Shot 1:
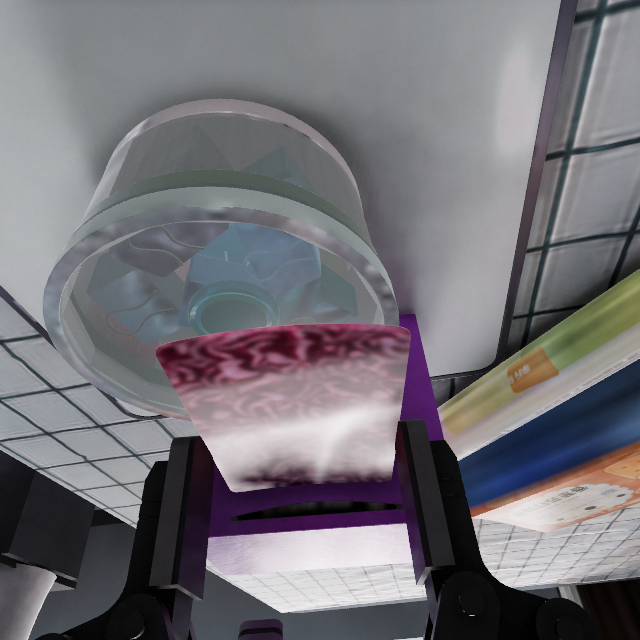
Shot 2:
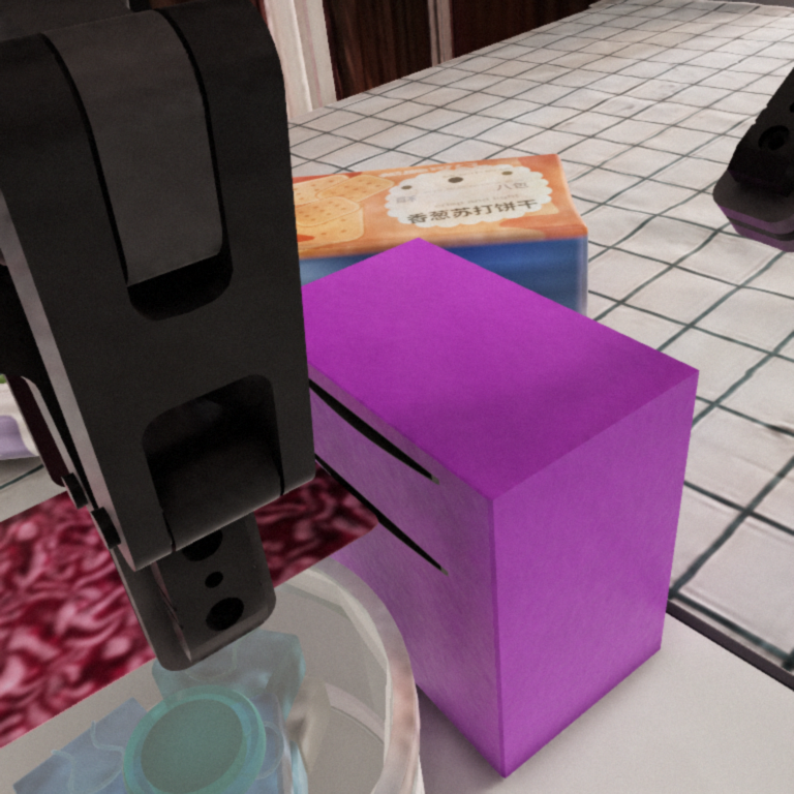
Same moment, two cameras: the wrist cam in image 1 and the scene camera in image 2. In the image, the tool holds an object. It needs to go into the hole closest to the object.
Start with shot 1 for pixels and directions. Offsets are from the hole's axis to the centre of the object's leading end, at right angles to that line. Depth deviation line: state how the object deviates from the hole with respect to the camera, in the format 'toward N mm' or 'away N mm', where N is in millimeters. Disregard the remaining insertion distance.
away 4.1 mm
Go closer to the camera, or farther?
Closer.
